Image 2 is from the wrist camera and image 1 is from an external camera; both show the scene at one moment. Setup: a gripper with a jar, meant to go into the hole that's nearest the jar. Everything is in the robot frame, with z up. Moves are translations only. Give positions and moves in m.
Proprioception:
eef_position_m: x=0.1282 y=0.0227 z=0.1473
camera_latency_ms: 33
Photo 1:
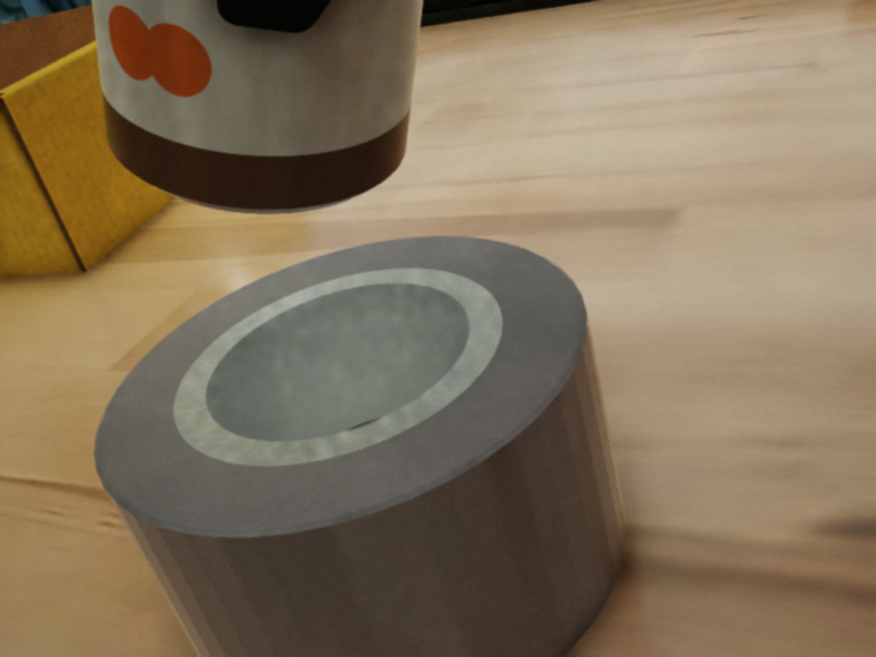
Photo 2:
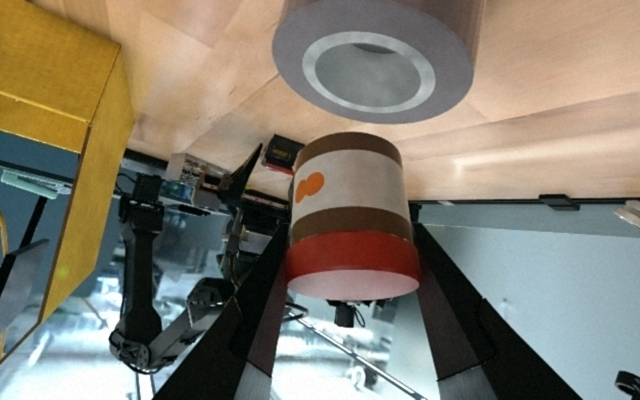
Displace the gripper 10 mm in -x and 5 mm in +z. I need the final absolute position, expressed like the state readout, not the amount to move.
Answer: x=0.1182 y=0.0227 z=0.1523
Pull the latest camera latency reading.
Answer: 33 ms
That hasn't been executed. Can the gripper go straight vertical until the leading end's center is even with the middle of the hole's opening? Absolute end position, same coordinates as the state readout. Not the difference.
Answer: x=0.1282 y=0.0227 z=0.1080
